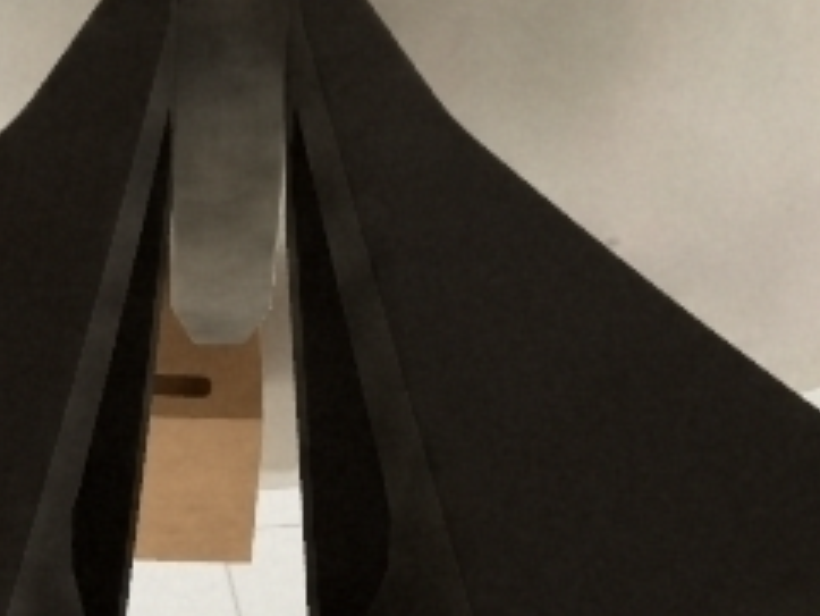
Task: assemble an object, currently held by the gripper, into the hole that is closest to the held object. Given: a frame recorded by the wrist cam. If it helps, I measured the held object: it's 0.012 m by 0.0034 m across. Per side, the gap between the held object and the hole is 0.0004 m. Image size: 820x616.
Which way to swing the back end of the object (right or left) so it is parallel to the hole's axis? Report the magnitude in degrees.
right, 1°
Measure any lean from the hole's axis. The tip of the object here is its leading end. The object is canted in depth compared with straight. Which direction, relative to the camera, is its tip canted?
Away from the camera
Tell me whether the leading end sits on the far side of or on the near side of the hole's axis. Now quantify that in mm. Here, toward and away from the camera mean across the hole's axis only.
near side, 1 mm
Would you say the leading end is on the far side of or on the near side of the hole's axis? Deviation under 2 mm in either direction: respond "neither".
neither
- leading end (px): (219, 336)
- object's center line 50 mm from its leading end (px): (227, 124)
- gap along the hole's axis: 11 mm
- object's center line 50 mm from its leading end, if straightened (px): (231, 20)
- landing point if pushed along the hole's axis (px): (217, 389)
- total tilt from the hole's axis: 19°
